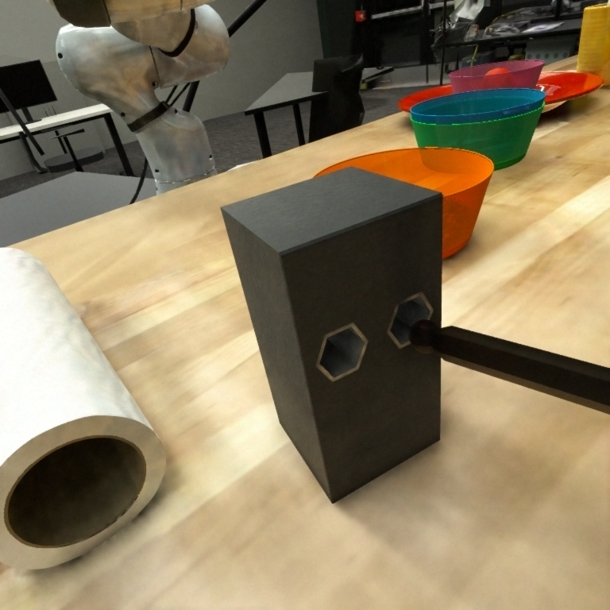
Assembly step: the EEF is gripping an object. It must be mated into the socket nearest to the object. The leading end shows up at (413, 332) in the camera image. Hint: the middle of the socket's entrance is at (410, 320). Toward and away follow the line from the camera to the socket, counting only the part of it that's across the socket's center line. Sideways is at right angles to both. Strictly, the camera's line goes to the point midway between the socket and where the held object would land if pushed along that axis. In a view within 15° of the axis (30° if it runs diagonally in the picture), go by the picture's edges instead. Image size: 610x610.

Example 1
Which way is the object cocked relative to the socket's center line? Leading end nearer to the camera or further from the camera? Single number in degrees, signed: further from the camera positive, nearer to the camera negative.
-11.1

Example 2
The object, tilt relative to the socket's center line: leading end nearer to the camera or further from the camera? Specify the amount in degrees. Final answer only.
nearer, 11.1 deg

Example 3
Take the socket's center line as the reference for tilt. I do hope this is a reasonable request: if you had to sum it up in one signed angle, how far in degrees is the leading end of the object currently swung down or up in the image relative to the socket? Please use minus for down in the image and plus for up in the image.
-16.7°

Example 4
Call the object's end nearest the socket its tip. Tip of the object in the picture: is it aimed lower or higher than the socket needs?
lower

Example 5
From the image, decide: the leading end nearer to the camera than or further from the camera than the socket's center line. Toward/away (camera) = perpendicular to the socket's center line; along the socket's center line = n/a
further

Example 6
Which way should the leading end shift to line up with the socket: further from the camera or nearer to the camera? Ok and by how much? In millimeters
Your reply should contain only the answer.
nearer, 2.6 mm

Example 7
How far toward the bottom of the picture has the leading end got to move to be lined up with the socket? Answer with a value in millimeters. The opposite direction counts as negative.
-2.5

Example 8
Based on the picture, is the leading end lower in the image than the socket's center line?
yes

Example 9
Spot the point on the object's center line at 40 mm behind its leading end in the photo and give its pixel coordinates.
(565, 379)

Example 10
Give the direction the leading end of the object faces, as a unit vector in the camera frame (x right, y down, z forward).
[-0.72, -0.23, 0.66]

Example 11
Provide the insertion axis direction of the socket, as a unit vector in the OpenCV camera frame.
[-0.46, -0.41, 0.79]

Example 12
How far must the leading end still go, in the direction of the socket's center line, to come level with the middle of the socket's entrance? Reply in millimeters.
1.2 mm

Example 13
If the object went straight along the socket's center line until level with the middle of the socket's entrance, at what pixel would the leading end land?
(410, 330)
